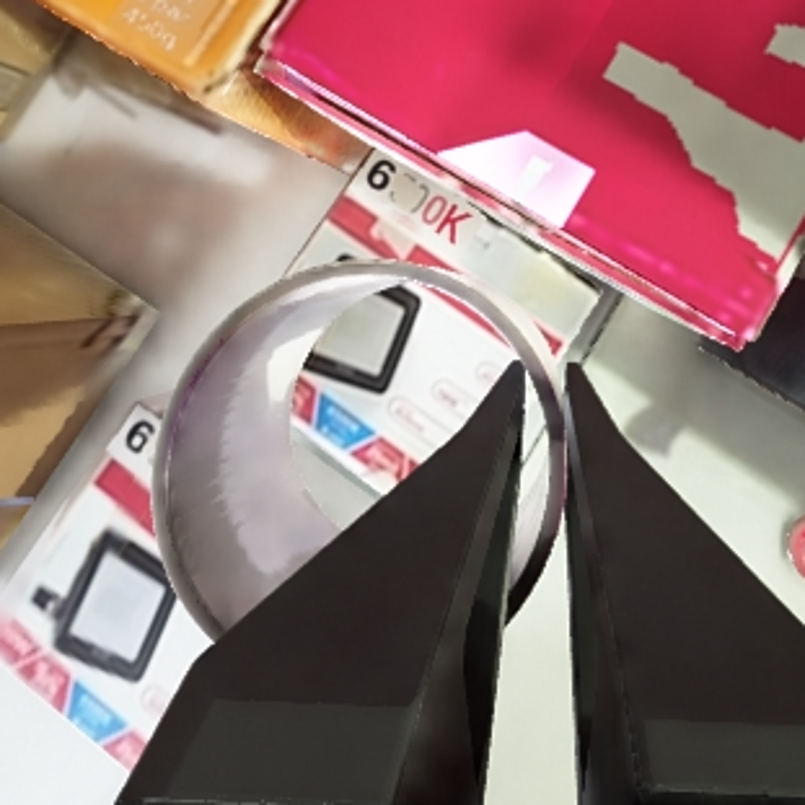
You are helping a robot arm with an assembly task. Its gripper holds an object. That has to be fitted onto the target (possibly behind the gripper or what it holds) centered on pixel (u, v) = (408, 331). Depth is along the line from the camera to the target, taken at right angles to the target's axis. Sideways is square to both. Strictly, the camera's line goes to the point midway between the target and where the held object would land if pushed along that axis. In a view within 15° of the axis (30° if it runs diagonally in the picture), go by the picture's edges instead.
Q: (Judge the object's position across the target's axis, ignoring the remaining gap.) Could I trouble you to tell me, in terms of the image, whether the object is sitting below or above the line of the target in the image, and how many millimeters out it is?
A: Below, 24.5 mm

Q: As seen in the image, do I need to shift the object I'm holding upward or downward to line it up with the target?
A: upward

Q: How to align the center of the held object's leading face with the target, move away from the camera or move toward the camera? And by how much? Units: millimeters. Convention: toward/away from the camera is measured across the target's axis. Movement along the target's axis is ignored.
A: Away, 7.8 mm

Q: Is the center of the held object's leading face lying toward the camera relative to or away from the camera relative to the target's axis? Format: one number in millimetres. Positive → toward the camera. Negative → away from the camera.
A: 7.8
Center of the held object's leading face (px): (421, 412)
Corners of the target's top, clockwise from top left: (374, 138), (606, 289), (444, 543), (212, 372)
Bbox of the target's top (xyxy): [212, 138, 606, 543]
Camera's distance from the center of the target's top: 19.1 cm

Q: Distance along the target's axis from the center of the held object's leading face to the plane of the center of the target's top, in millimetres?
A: Unclear at this size: about 32 to 52 mm. A closer look would settle it.
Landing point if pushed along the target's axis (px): (456, 380)
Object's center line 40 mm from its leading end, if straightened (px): (360, 466)
